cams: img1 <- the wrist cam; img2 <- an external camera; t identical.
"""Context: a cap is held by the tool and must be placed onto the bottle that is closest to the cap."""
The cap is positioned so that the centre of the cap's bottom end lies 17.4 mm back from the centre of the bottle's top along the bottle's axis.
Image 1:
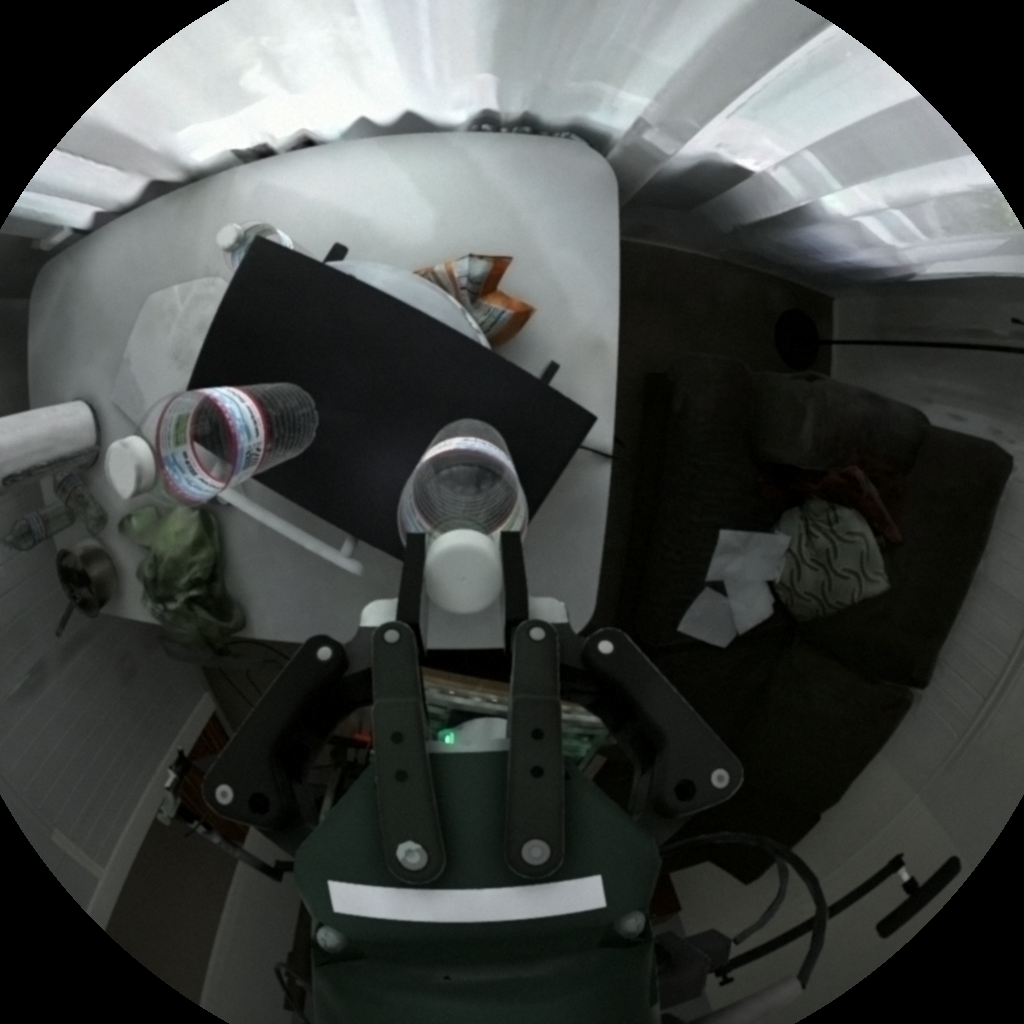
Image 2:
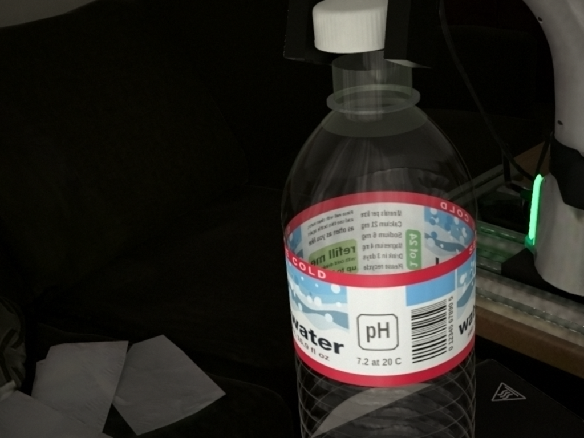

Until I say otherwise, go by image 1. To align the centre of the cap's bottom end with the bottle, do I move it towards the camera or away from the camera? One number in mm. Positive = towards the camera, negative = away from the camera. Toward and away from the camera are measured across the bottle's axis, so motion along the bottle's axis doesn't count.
-1.7
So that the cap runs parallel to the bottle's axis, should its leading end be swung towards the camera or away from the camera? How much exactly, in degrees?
towards, 2°
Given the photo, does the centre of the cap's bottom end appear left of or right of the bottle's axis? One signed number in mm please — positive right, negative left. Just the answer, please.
+2.1
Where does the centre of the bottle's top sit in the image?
(459, 549)
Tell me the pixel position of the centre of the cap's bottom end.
(463, 566)
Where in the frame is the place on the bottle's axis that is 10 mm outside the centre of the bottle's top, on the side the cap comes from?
(458, 560)
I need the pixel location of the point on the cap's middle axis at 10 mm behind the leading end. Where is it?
(463, 579)
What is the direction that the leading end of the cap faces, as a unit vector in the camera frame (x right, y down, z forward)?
[-0.10, -0.30, 0.95]
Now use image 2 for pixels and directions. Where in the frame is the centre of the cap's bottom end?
(361, 39)
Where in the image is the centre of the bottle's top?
(373, 95)
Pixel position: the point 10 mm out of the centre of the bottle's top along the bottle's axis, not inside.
(371, 63)
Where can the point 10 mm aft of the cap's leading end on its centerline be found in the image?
(358, 5)
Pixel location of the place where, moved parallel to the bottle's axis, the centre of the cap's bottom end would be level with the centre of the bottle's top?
(364, 96)
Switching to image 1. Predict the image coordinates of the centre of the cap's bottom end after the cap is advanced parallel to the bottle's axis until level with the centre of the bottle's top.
(464, 546)
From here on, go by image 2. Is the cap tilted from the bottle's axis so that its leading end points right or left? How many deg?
right, 1°
